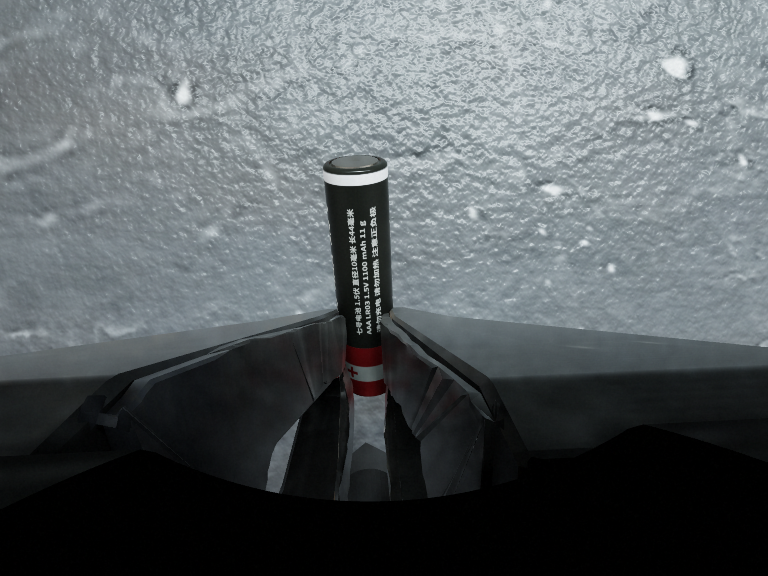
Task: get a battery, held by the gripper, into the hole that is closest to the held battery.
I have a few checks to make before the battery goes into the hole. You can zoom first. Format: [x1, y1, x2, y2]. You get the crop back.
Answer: [190, 170, 590, 570]
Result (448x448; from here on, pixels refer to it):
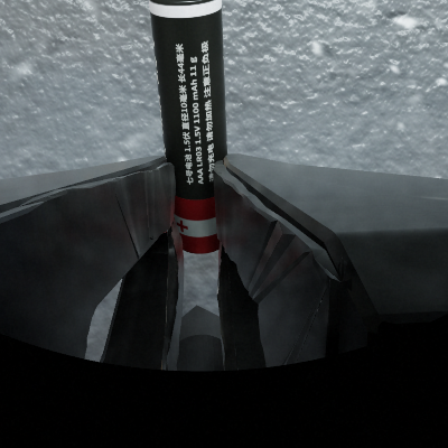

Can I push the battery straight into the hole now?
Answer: No. Tilt the battery's rear end 7 degrees away from the viewer, pivoting on its leading end. Shift the battery 1.9 mm to the left and 2.0 mm away from the viewer. Then guide it straight in.

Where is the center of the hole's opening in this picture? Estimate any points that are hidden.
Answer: [199, 356]

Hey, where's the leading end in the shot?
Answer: [202, 241]

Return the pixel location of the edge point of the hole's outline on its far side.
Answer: [198, 334]

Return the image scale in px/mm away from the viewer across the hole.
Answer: 3.7

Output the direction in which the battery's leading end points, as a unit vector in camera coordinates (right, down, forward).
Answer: [0.04, 0.88, 0.47]

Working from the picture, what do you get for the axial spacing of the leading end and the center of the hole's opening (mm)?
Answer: 27.7

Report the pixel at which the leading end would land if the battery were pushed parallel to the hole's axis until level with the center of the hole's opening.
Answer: [209, 362]

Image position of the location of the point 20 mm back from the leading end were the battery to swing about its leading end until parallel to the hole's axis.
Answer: [196, 137]
